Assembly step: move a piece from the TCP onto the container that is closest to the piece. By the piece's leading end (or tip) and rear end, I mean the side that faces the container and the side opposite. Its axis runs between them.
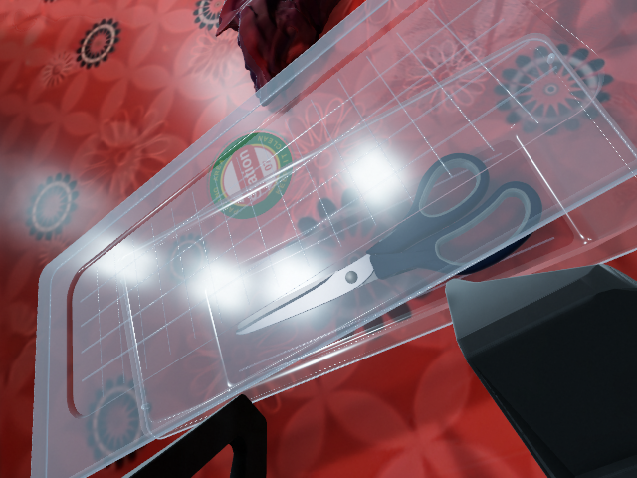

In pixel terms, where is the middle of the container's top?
[332, 244]
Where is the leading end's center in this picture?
[262, 219]
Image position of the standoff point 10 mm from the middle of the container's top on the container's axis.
[326, 240]
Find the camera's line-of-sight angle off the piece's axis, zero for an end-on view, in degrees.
45°
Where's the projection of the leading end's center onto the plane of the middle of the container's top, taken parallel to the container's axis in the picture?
[311, 249]
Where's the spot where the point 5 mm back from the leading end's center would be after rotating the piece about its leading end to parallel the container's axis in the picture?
[256, 215]
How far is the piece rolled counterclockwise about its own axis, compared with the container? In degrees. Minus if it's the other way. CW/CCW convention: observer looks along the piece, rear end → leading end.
4
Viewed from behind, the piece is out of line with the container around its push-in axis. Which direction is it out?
Counterclockwise
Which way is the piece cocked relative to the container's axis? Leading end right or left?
right
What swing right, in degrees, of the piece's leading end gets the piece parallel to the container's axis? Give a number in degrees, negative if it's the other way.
-10
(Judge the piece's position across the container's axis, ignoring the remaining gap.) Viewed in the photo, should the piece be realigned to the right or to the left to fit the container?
Right
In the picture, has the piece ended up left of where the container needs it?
Yes
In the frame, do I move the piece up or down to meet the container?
up
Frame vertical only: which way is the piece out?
Toward the bottom
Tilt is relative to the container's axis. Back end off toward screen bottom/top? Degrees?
Toward screen top, 6°
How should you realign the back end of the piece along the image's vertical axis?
Tilt it down
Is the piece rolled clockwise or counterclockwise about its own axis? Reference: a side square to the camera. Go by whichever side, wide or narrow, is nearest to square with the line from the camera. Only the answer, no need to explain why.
clockwise
